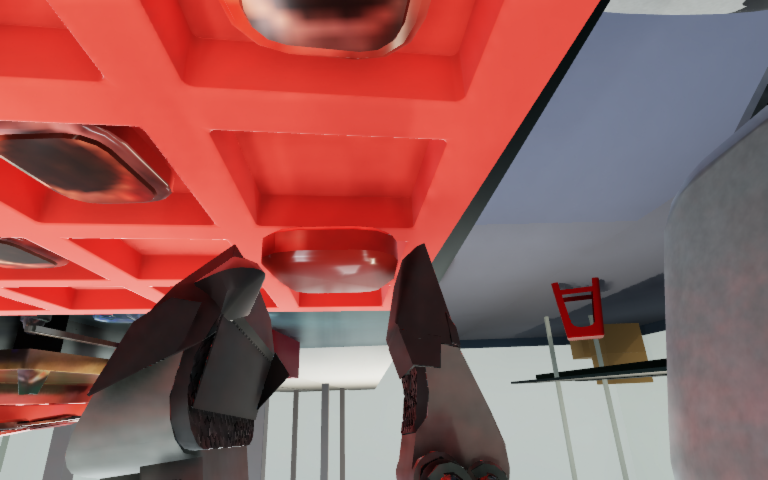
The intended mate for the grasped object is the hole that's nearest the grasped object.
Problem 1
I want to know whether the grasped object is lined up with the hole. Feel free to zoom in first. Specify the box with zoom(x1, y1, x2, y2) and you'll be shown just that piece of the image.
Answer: zoom(120, 50, 520, 450)
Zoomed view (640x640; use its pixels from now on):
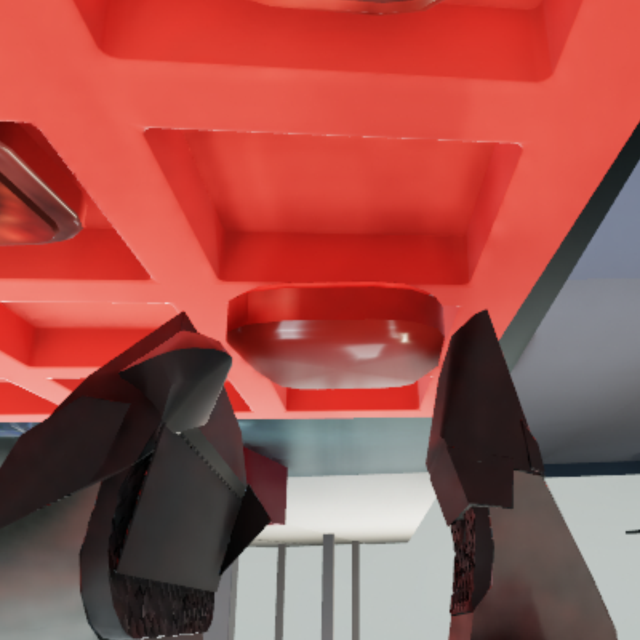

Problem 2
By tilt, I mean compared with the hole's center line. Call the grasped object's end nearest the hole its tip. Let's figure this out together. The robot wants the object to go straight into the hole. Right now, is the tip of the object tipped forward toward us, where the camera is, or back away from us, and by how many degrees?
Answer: Forward toward us, 3 degrees.

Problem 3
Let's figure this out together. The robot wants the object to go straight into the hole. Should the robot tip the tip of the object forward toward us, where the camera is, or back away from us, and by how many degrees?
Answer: Back away from us, 3 degrees.

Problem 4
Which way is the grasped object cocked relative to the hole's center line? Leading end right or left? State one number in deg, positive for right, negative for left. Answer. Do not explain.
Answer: 0

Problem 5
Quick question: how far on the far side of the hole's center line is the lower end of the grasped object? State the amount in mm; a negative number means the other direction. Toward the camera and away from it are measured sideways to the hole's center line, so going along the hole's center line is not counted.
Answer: 2.7
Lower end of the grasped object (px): (342, 314)
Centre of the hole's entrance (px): (344, 226)
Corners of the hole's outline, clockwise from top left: (139, 129), (531, 140), (468, 285), (217, 285)
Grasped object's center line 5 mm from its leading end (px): (341, 343)
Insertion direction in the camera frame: [-0.04, -0.93, 0.35]
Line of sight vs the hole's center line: 63°
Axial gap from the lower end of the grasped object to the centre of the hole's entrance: 15.0 mm
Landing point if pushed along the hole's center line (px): (342, 233)
